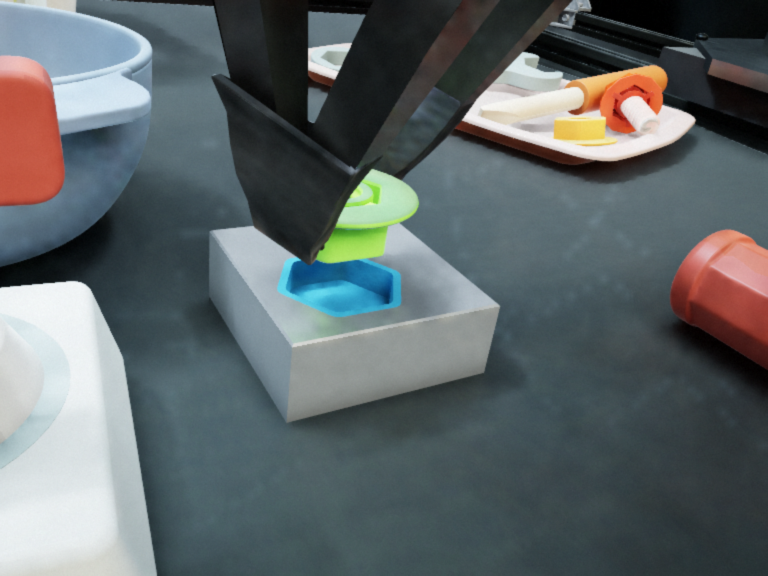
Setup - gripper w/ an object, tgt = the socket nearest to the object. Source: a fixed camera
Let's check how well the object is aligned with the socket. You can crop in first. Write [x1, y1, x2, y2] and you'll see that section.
[200, 160, 460, 420]
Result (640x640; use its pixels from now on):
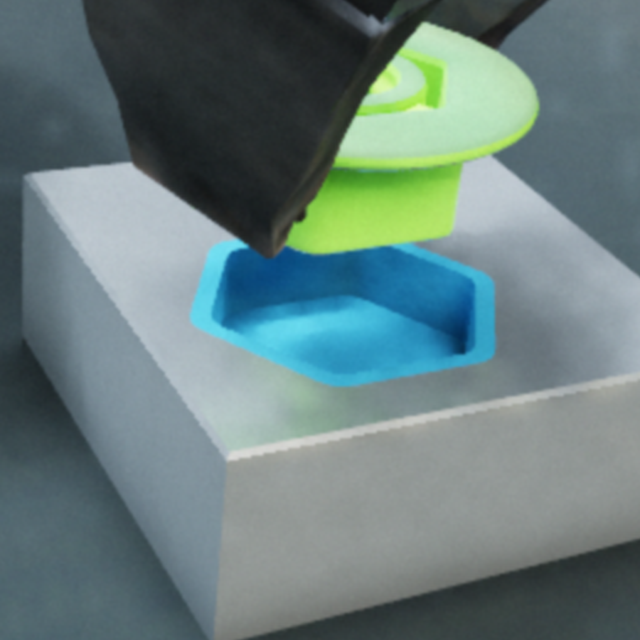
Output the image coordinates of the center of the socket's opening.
(347, 299)
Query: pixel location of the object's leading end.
(324, 191)
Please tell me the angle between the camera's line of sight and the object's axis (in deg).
65
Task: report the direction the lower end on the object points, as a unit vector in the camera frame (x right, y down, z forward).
[-0.12, 0.87, 0.47]
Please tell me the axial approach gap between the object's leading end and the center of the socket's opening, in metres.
0.0114
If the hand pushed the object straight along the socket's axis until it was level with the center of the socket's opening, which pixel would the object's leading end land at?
(313, 298)
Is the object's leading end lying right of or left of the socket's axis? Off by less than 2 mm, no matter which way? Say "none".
left
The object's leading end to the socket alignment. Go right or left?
right
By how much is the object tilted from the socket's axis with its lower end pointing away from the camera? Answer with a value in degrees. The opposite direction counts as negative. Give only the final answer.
-1
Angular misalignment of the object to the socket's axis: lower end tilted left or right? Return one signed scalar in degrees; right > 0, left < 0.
0
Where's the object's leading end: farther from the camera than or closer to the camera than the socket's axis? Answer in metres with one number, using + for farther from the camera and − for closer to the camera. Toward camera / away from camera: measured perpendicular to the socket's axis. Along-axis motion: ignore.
-0.0006
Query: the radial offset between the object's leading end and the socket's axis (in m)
0.0033
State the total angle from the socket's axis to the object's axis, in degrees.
1
